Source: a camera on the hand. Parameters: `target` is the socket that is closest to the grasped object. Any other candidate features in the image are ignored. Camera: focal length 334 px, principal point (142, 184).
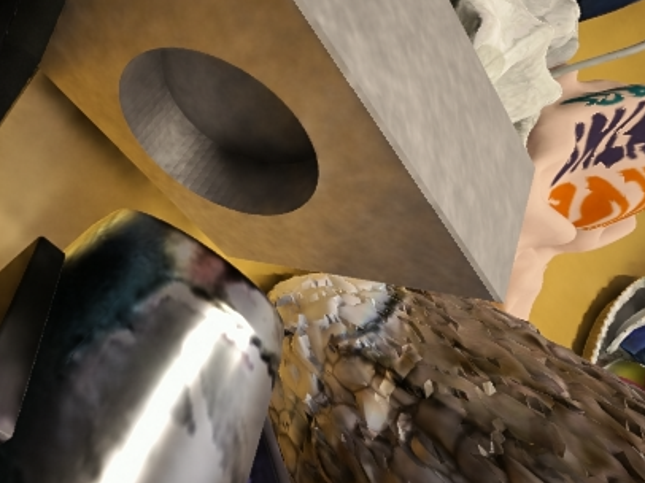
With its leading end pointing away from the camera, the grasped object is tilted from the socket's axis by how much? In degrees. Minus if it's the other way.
-1
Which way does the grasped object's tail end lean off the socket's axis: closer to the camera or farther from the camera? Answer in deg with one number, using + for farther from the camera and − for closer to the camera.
1
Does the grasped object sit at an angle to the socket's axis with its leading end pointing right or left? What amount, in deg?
0°
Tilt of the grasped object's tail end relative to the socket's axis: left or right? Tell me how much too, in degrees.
0°
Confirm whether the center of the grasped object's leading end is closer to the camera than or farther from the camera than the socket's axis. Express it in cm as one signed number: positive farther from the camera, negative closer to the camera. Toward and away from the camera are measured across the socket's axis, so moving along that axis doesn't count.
0.79
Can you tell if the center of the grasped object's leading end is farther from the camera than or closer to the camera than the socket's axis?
Farther
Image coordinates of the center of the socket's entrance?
(204, 145)
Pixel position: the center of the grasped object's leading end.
(192, 267)
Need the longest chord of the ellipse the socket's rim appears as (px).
226
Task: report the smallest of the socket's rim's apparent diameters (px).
129
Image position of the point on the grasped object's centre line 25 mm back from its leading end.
(142, 342)
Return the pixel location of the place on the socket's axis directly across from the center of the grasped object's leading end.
(145, 224)
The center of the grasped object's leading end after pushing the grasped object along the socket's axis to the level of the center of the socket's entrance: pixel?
(244, 186)
